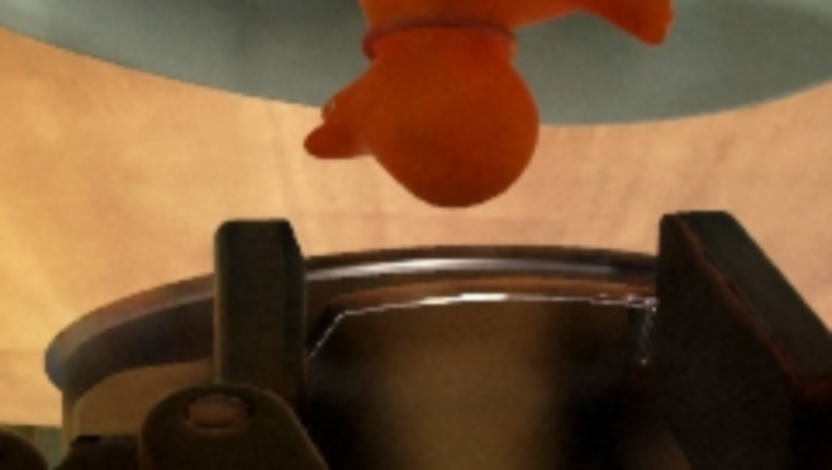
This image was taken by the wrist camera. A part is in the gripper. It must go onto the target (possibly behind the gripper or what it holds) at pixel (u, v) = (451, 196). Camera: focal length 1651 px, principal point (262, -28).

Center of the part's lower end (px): (411, 349)
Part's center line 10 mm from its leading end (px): (417, 426)
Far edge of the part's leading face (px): (413, 422)
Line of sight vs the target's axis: 74°
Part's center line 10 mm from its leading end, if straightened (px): (408, 427)
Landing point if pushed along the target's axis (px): (415, 198)
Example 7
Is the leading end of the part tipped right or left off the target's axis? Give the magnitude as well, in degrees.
Left, 6°
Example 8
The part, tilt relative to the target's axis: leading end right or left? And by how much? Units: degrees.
Left, 6°
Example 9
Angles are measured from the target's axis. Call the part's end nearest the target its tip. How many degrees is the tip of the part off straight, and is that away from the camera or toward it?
2°, away from the camera
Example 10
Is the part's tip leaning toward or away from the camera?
It's leaning away from the camera.
